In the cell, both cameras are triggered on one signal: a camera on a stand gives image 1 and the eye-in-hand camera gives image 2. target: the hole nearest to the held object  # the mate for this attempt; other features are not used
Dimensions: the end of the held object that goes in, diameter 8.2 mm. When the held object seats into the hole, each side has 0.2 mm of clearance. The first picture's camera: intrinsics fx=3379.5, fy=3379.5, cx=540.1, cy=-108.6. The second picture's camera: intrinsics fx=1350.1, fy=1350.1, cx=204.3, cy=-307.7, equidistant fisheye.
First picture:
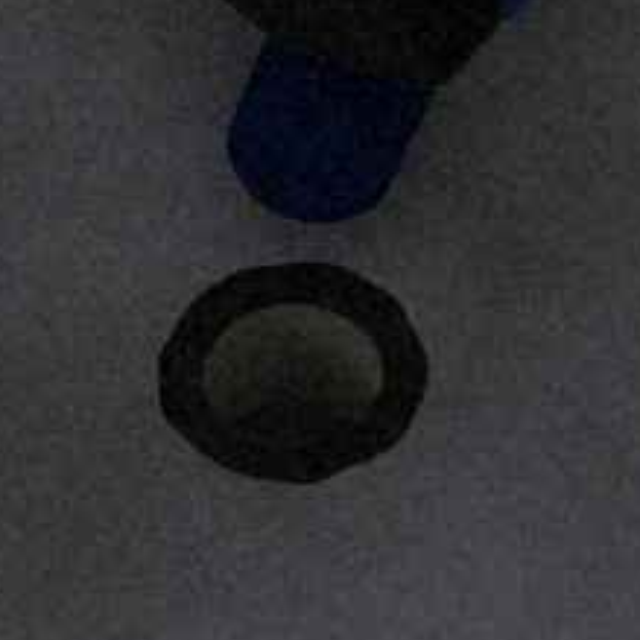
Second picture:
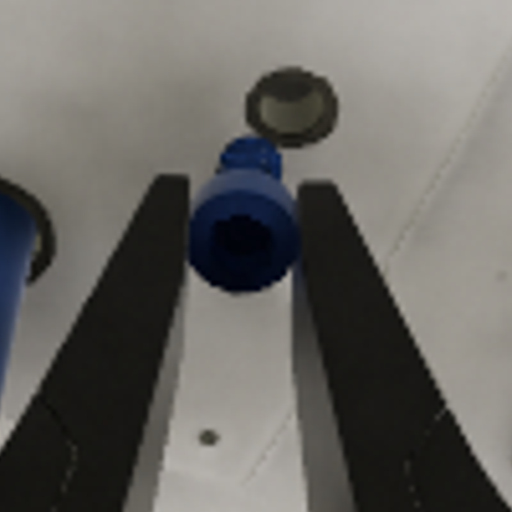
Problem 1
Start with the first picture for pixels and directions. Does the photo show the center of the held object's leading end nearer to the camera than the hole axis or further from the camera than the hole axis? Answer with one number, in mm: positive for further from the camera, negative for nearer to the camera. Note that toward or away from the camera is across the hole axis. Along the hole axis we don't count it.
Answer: 6

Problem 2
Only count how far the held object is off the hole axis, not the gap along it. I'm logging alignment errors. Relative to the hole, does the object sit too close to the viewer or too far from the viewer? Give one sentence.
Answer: It sits too far from the viewer.

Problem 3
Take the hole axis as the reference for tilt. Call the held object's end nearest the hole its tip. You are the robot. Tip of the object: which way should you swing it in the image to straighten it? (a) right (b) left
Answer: a

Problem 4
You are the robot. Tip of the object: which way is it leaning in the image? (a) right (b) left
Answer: b

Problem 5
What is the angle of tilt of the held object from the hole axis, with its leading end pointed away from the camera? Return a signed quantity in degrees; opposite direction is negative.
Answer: 5

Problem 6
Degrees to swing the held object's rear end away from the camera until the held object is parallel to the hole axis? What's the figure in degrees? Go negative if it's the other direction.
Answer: 5
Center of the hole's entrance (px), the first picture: (293, 369)
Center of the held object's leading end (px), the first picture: (310, 153)
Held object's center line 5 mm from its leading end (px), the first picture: (335, 98)
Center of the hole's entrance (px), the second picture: (291, 109)
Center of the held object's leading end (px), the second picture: (250, 163)
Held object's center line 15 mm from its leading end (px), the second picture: (245, 203)
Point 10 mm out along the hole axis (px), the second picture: (295, 147)
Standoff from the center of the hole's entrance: 9 mm
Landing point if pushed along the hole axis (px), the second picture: (249, 129)
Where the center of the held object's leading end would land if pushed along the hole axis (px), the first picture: (309, 259)

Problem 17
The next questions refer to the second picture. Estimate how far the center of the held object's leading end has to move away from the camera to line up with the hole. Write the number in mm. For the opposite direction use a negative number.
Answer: -3

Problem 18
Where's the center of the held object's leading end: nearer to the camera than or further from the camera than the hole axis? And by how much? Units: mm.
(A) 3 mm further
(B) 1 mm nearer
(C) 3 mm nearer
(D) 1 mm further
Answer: A

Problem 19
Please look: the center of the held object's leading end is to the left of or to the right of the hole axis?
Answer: Left
